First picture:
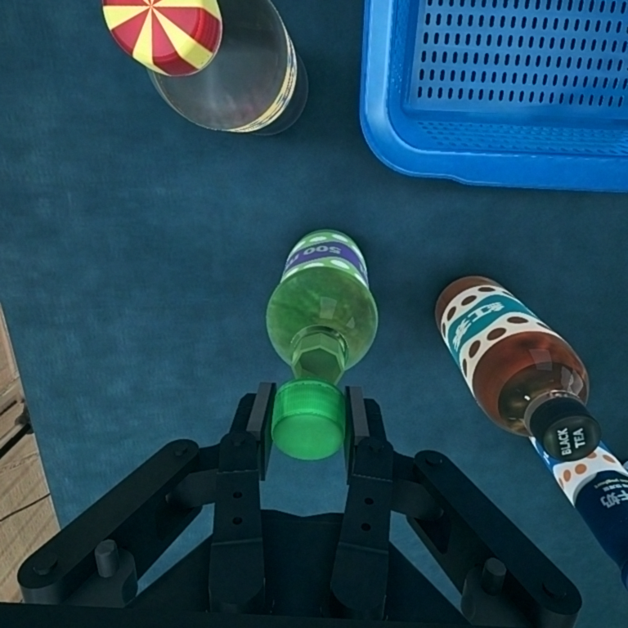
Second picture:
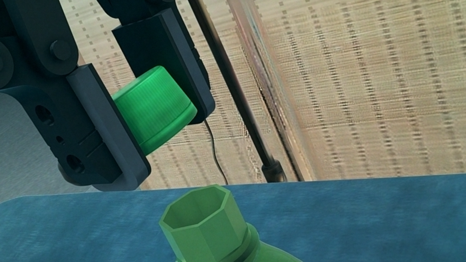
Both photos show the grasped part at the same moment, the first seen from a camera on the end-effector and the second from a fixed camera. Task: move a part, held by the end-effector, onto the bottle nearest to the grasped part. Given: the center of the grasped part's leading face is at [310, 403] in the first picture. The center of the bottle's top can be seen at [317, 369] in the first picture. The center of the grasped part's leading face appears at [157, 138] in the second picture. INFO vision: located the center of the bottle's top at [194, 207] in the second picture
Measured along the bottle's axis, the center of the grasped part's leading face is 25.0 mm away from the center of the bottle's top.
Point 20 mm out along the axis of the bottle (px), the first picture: [316, 390]
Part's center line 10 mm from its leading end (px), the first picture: [308, 421]
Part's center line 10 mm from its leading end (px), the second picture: [138, 113]
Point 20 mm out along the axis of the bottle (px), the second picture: [168, 155]
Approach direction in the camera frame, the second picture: [0.38, 0.85, 0.37]
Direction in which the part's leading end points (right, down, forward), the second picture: [0.56, 0.80, 0.22]
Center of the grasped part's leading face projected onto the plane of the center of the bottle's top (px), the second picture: [190, 202]
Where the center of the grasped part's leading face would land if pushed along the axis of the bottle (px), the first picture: [312, 375]
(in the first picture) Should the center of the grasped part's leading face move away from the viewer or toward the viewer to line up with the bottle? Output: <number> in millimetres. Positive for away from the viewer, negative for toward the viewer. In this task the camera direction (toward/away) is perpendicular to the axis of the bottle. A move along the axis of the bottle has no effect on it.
-3.7
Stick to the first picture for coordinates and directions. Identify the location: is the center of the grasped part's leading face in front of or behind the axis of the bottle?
Behind
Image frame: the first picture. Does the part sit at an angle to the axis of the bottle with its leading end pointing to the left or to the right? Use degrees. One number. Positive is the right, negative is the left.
-1
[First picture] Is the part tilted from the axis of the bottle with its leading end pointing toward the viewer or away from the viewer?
Toward
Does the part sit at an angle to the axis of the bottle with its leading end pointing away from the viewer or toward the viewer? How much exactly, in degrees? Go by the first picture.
14° toward
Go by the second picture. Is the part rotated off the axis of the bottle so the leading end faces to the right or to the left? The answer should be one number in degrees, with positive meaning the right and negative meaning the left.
10
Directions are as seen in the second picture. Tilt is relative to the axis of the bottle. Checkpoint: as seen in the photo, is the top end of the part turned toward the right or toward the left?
left
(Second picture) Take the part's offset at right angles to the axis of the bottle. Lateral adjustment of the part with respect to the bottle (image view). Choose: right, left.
Right
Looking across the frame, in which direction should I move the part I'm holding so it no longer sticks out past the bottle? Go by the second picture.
To the right.
